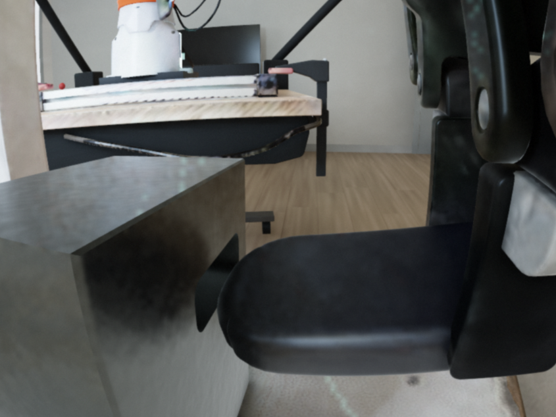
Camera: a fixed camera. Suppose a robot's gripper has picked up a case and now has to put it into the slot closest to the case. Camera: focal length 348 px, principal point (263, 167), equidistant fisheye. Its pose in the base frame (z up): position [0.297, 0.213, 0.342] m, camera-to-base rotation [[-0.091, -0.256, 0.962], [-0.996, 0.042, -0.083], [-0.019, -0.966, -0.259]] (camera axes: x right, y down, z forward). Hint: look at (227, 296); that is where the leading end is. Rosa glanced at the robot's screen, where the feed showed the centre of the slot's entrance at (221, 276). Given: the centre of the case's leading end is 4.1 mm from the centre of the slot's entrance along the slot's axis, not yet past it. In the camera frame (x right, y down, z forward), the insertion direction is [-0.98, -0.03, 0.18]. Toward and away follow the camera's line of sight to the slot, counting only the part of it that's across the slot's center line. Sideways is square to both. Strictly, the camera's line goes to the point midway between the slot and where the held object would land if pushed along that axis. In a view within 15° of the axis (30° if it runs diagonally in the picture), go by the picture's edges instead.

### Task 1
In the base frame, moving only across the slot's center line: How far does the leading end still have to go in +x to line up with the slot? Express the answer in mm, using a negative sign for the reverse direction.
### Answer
7.9

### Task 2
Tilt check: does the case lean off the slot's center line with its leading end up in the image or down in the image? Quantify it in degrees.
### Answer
4° down

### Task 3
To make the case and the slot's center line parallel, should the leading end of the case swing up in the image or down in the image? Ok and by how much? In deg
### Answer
4° up

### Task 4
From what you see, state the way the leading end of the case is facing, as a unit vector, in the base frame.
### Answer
[0.35, 0.92, -0.15]

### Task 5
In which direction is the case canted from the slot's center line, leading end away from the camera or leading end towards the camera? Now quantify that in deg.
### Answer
9° away

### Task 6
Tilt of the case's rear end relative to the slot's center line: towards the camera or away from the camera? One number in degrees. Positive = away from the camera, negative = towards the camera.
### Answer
-9

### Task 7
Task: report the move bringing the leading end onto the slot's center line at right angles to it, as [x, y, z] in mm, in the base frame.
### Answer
[7.9, -2.2, 0.1]

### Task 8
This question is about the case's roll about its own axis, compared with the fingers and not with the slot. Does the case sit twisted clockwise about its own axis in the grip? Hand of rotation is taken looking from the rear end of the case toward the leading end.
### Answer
No

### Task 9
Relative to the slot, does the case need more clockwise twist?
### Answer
Yes.

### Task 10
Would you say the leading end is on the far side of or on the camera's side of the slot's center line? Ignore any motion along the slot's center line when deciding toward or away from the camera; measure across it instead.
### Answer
Camera's side

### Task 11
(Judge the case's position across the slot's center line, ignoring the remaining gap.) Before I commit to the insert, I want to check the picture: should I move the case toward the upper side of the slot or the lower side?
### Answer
Move it toward the upper side in the picture.

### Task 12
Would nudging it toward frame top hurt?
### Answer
No

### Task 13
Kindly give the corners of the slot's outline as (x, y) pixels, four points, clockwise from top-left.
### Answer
(238, 229), (239, 269), (198, 338), (193, 287)

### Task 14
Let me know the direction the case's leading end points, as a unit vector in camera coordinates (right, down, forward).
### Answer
[-0.95, 0.09, 0.30]

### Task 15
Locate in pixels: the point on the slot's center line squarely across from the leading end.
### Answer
(235, 278)

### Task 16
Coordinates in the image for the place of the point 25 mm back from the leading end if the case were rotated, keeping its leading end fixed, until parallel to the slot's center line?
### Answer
(331, 304)

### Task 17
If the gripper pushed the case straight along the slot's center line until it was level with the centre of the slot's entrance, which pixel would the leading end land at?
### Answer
(211, 294)
